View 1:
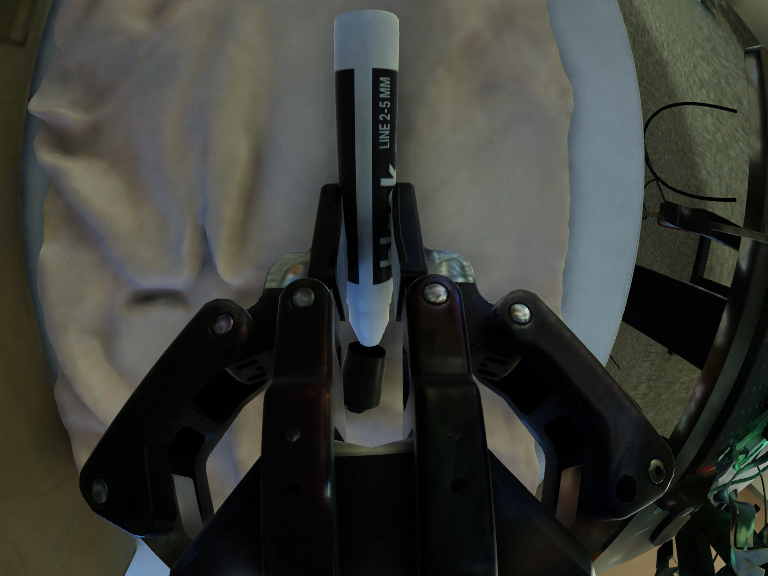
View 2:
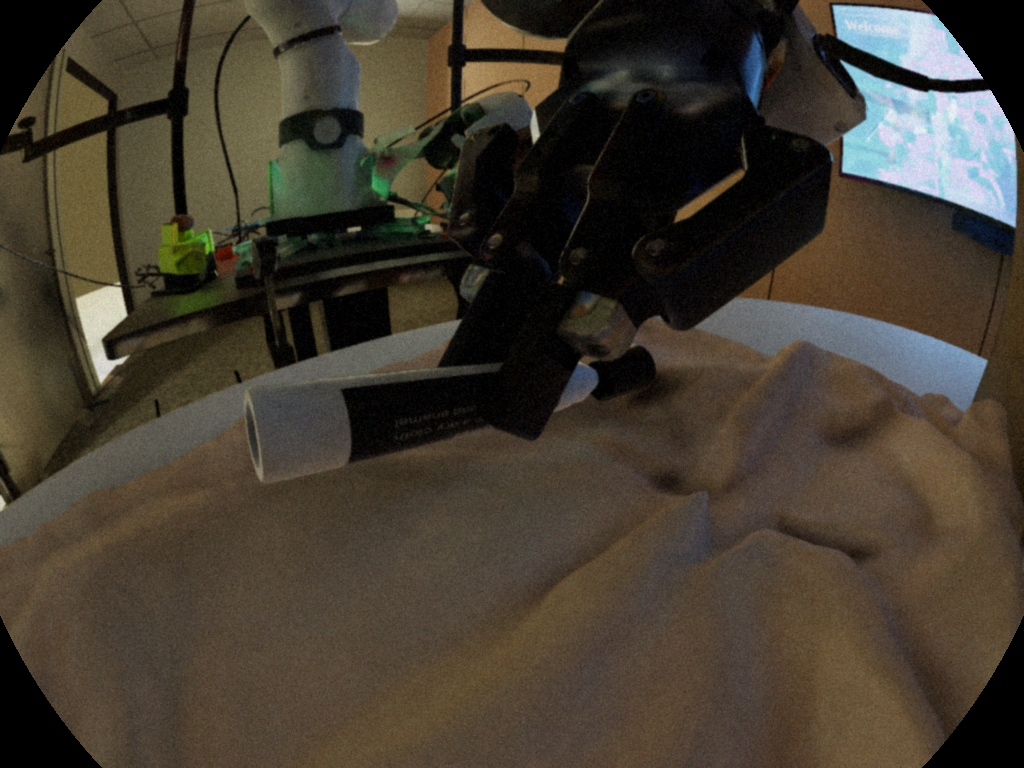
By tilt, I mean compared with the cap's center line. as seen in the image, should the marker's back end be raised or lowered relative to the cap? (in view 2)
it should be lowered.
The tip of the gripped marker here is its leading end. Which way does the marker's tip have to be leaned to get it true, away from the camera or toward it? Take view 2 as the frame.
Toward
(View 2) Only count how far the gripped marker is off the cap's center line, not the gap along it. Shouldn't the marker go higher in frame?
No
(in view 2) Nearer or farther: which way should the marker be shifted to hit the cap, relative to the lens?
Farther
